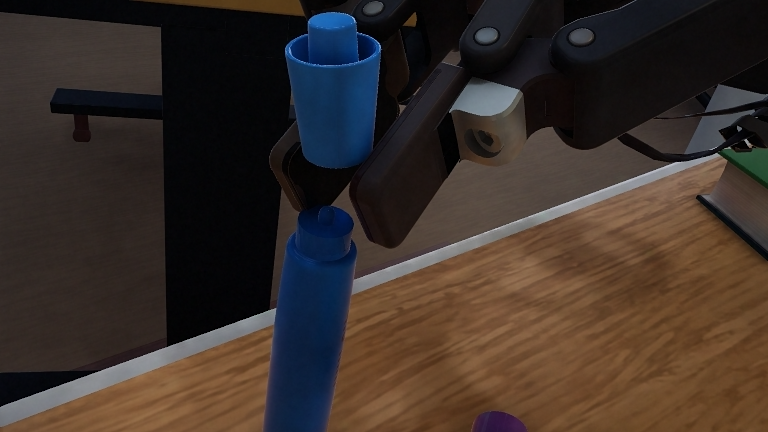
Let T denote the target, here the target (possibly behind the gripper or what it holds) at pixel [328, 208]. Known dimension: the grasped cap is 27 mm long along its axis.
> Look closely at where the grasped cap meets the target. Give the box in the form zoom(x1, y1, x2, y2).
zoom(200, 0, 500, 300)
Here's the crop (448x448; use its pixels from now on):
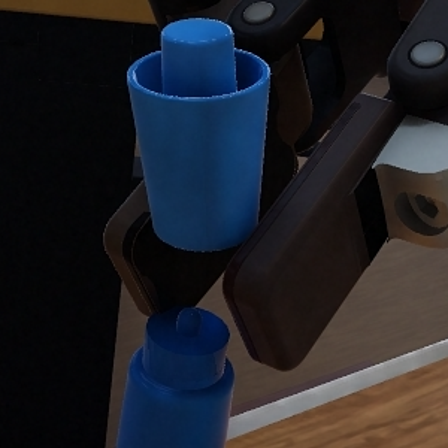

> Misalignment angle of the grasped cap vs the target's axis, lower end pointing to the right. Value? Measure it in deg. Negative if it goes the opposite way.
10

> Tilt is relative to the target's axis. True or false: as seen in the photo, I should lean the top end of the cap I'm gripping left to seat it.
False

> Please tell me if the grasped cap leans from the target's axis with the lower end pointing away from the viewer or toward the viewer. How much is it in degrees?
away, 1°

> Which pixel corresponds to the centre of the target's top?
[191, 310]

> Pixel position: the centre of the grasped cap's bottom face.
[205, 224]

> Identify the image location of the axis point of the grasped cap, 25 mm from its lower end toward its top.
[198, 48]

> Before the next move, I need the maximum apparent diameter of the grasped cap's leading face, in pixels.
106 px

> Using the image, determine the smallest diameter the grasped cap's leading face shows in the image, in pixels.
54 px

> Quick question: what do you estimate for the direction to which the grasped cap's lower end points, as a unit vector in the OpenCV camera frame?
[0.00, 0.81, 0.59]

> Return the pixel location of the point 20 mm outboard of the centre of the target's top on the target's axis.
[209, 189]

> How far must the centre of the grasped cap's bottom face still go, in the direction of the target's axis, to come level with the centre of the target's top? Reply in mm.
14.3 mm

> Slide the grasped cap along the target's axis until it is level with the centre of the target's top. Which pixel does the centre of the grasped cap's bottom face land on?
[192, 309]
